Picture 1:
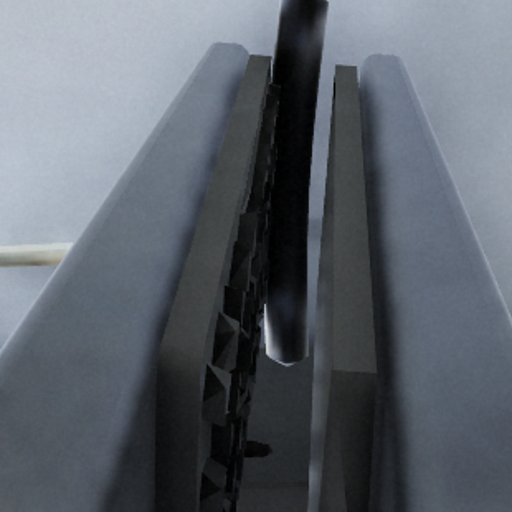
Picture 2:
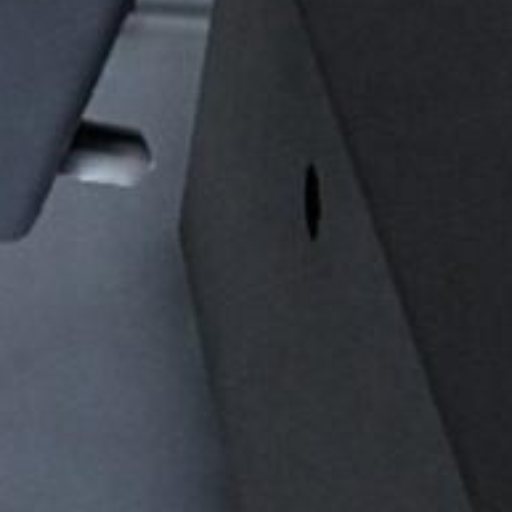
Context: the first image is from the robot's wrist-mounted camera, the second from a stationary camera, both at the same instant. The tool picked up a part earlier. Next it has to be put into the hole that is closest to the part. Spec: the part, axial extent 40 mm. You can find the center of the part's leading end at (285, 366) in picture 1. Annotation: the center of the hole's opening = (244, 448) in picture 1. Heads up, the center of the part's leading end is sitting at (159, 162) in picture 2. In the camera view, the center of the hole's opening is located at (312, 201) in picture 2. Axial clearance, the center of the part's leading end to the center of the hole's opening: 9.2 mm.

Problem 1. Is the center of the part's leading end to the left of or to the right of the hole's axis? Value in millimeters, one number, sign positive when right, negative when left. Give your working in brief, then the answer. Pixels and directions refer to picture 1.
Leading end at (285, 366), hole at (244, 448)
Gap along the axis ≈ 9.2 mm
Pushed straight in, it lands at (283, 448)
Its miss has a component of 38.9 px right
Scale that way ≈ 9.48 px/mm
Offset = 38.9 / 9.48 = 4.1 mm
Final answer: 4.1
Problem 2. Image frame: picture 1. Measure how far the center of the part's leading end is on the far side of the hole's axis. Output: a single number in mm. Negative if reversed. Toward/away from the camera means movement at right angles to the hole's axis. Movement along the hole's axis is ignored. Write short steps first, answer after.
Picture 1: leading end at (285, 366), hole at (244, 448)
Picture 2: leading end at (159, 162), hole at (312, 201)
Let g be the gap along the axis, d the offset away from picture 1's camera, and s the offset to the right in picture 1
s ≈ 4.1 mm
In picture 1 it looks 8.2 mm out along the axis: 0.89 g + 0.46 d - 0.01 s = 8.2
In picture 2 it looks -2.1 mm across the axis (down is positive): 0.84 d - 0.54 s = -2.1
Solving: g = 9.2 mm, d = 0.1 mm
Final answer: 0.1
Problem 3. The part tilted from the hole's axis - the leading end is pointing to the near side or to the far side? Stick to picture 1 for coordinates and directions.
far side
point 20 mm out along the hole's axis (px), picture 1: (248, 265)
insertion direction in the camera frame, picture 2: [0.93, 0.09, 0.35]
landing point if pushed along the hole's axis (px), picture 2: (302, 168)
